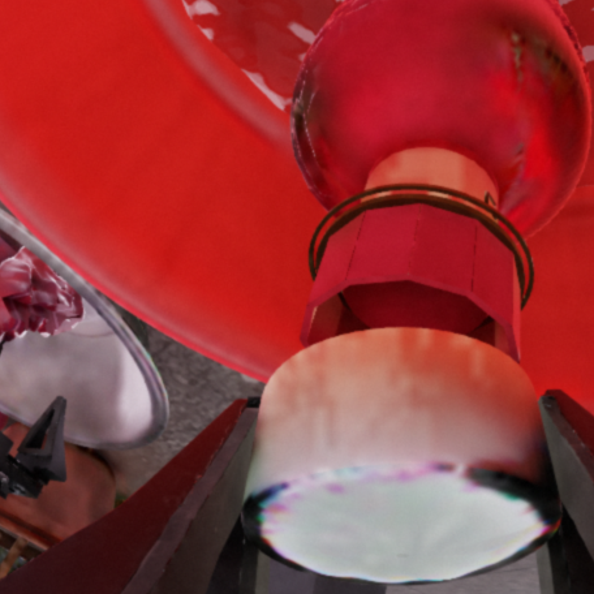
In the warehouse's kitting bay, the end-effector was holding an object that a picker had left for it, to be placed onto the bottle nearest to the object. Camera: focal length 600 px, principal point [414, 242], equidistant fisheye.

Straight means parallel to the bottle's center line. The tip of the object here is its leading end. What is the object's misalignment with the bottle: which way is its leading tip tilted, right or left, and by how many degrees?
Left, 8 degrees
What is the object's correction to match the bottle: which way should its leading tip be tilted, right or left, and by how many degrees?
Right, 8 degrees
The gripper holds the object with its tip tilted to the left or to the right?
The tip is tilted to the left.
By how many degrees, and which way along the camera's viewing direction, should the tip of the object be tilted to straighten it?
4° toward the camera
